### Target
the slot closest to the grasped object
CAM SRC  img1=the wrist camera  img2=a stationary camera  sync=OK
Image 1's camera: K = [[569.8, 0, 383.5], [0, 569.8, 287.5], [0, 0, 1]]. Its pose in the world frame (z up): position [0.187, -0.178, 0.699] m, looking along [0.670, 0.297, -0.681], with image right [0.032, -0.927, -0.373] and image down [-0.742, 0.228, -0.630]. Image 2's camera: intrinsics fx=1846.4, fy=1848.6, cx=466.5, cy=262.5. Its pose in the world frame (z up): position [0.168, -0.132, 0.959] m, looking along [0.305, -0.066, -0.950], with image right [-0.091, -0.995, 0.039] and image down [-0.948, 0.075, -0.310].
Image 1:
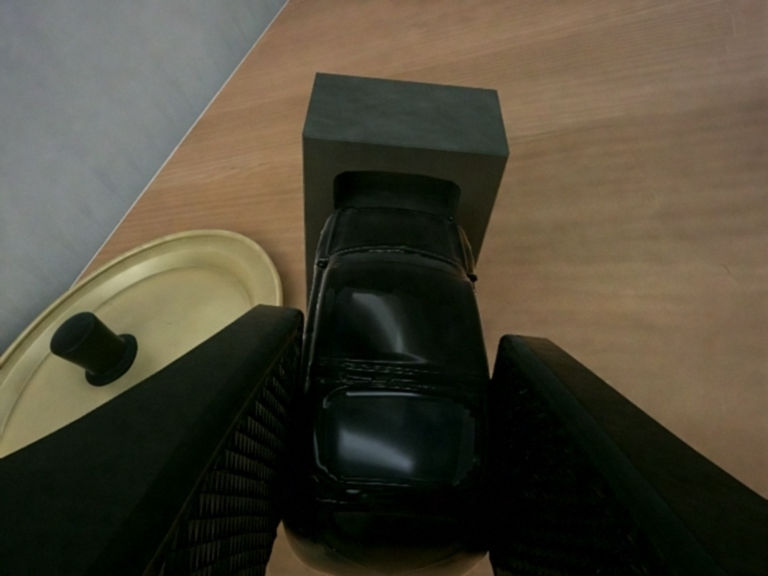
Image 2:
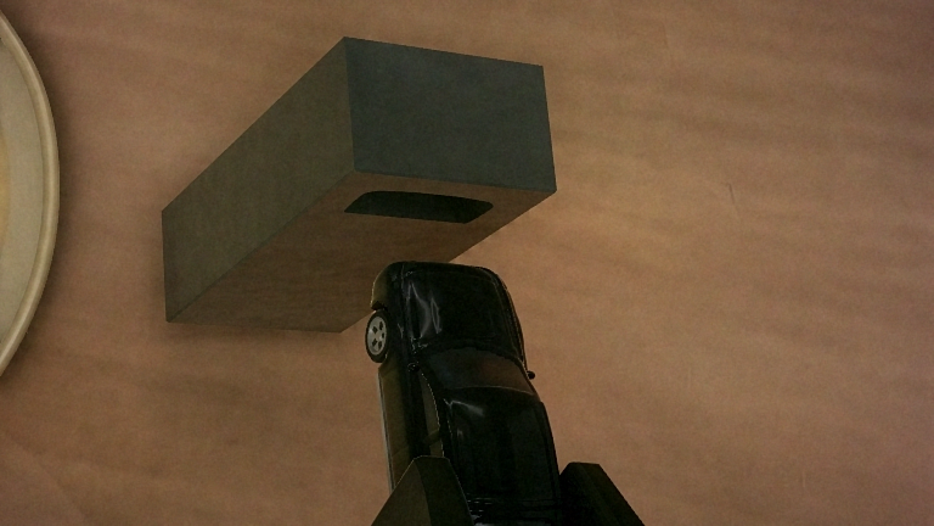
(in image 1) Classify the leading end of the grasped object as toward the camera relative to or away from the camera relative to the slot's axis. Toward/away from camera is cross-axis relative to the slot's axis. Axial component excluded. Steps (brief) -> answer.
Image 1: leading end at x=394, y=219, slot at x=396, y=197
Image 2: leading end at x=437, y=265, slot at x=421, y=206
Let g be the gap along the axis, d the offset away from image 1's camera, and s the offset to the right in image 1
s ≈ -0.2 mm
In image 1 it looks 4.6 mm out along the axis: 0.63 g + 0.78 d = 4.6
In image 2 it looks 11.3 mm out along the axis: 0.94 g + 0.3 d + 0.14 s = 11.3
Solving: g = 13.7 mm, d = -5.2 mm
Answer: Toward

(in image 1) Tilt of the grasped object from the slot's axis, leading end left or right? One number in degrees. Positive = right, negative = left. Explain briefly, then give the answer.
Leading end at x=394, y=219
50 mm back along its center line: x=390, y=433
If it were straight, that would be at x=387, y=450
The difference has a component of 2.0 px right
At about 7.11 px/mm, that's 2.0 / 7.11 = 0.3 mm
Its back end leans asin(0.3 / 50) = 0° that way
Answer: 0

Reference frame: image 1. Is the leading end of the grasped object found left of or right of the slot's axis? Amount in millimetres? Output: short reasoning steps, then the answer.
Leading end at x=394, y=219, slot at x=396, y=197
Gap along the axis ≈ 13.8 mm
Pushed straight in, it lands at x=395, y=178
Its miss has a component of 1.0 px left
Scale that way ≈ 4.5 px/mm
Offset = 1.0 / 4.5 = 0.2 mm
Answer: Left, 0.2 mm

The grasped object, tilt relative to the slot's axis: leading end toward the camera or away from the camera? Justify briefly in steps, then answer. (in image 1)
Leading end at x=394, y=219
50 mm back along its center line: x=390, y=433
If it were straight, that would be at x=387, y=450
The difference has a component of 15.8 px toward the camera
At about 3.34 px/mm, that's 15.8 / 3.34 = 4.7 mm
Its back end leans asin(4.7 / 50) = 5° that way, so its leading end points away from the camera
Answer: Away

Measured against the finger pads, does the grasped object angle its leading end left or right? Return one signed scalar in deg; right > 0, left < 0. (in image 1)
-1
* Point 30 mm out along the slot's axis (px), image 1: x=393, y=297
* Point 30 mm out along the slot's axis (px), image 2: x=434, y=356
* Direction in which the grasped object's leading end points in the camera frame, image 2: [-0.13, -0.91, 0.38]
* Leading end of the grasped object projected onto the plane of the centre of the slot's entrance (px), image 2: x=431, y=197
